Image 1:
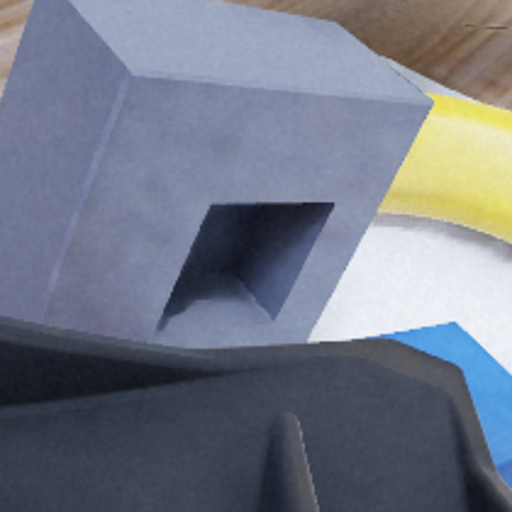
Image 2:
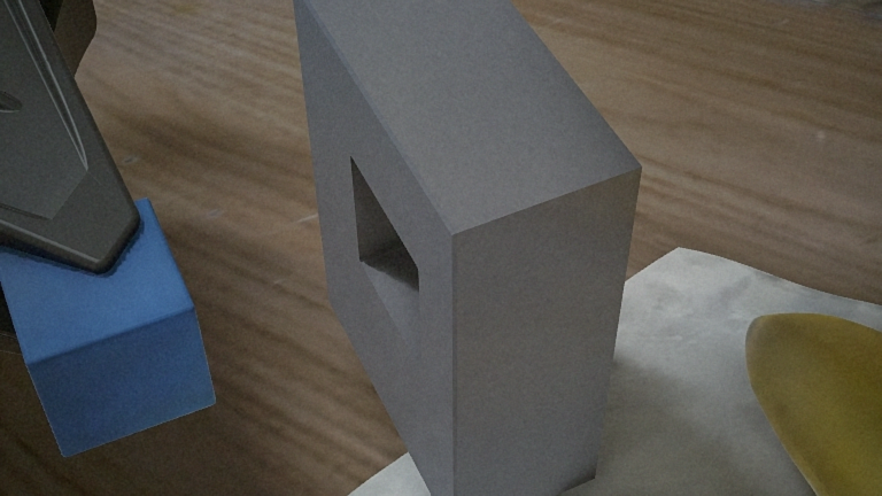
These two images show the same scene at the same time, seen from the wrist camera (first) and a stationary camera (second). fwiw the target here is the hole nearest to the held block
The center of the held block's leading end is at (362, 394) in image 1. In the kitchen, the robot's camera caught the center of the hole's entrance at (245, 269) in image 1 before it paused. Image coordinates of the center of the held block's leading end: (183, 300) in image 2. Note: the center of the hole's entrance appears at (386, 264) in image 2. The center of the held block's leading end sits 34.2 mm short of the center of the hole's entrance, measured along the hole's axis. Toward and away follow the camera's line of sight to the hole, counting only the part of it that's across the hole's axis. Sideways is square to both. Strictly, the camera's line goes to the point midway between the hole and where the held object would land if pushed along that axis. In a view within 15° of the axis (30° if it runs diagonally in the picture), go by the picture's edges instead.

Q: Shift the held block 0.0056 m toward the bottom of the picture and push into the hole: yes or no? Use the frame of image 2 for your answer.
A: Yes. It's already straight, so go ahead.
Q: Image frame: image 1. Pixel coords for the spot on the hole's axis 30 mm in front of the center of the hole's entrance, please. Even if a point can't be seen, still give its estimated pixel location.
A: (351, 390)
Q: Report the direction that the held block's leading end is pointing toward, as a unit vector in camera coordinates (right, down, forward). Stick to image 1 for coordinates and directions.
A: [-0.60, -0.51, 0.62]
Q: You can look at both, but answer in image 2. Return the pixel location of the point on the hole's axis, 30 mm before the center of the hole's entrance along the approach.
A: (219, 324)
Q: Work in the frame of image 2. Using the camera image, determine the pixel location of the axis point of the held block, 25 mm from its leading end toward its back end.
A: (30, 351)
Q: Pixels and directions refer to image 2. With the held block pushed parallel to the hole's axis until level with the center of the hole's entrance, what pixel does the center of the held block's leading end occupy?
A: (376, 233)
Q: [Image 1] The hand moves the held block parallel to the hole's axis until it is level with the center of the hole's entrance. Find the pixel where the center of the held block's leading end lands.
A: (236, 251)
